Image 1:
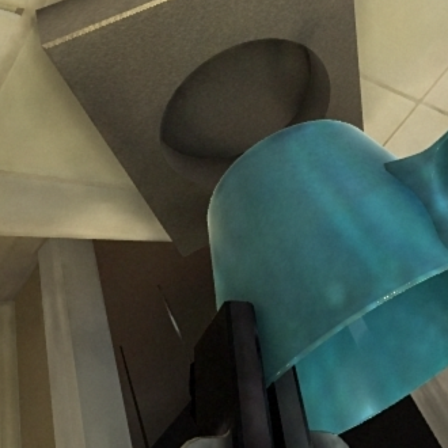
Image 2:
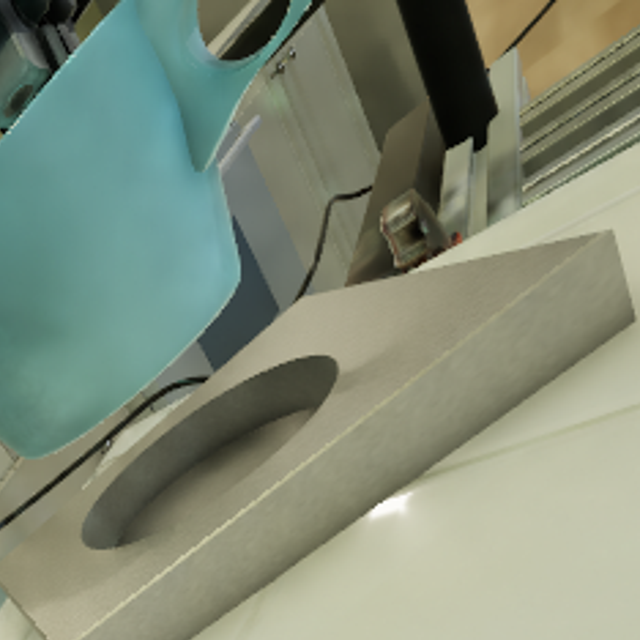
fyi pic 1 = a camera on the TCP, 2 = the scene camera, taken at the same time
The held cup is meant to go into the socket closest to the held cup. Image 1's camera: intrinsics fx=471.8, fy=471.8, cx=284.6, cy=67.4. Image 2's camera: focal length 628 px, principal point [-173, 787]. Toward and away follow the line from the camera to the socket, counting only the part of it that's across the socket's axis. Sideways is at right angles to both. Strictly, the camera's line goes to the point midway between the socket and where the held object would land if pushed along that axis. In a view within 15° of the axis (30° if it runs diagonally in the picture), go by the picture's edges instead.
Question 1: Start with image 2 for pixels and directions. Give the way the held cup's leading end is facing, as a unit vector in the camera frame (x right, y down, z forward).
[0.69, 0.64, 0.34]
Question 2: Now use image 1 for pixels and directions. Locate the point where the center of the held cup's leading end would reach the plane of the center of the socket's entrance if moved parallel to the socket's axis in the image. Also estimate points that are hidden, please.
[256, 125]
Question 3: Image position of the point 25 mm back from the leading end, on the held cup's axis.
[326, 241]
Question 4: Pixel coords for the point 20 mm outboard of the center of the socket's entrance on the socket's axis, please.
[273, 151]
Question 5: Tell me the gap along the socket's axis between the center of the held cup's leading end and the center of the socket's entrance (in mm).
35.3
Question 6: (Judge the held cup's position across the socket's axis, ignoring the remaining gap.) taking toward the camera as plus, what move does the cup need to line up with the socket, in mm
+4.8 mm
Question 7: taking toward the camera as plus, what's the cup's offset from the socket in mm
-4.8 mm
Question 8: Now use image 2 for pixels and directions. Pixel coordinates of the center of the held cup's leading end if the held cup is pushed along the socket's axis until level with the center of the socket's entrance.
[179, 469]
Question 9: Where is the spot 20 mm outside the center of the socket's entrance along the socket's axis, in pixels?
[161, 406]
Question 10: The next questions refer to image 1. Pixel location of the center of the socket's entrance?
[252, 118]
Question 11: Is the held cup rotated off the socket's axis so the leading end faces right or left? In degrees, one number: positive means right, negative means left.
1
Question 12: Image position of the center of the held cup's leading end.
[293, 186]
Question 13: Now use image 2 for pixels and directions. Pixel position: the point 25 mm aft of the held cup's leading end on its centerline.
[78, 303]
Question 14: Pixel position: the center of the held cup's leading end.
[123, 377]
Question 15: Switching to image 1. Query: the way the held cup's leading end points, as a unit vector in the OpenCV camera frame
[-0.42, -0.56, 0.71]
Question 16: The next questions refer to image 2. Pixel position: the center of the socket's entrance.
[192, 457]
